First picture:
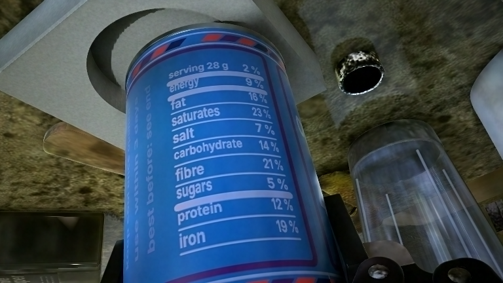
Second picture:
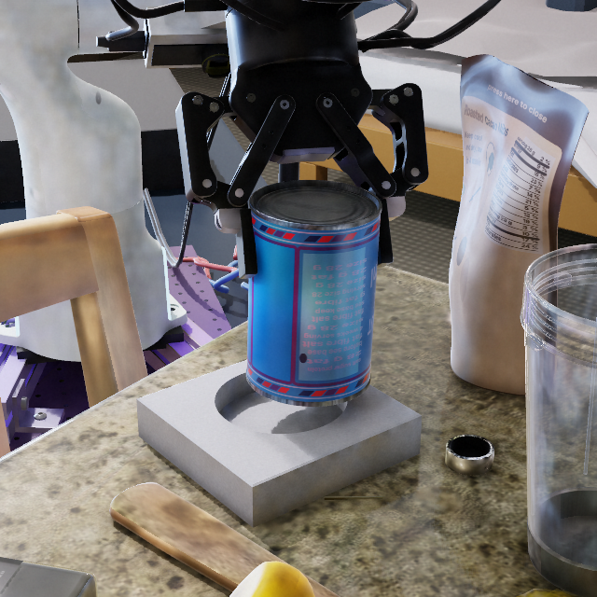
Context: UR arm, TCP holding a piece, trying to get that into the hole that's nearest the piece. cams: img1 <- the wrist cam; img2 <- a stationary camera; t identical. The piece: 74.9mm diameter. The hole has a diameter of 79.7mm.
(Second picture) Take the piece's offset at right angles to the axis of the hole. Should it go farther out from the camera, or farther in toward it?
Farther in toward the camera, 4.6 mm.

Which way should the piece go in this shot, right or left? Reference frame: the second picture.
It should go left.

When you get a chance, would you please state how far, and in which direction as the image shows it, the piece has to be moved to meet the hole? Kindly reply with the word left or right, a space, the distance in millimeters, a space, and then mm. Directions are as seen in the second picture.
left 16.4 mm

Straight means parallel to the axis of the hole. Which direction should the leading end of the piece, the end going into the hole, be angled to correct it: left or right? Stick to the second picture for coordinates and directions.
right
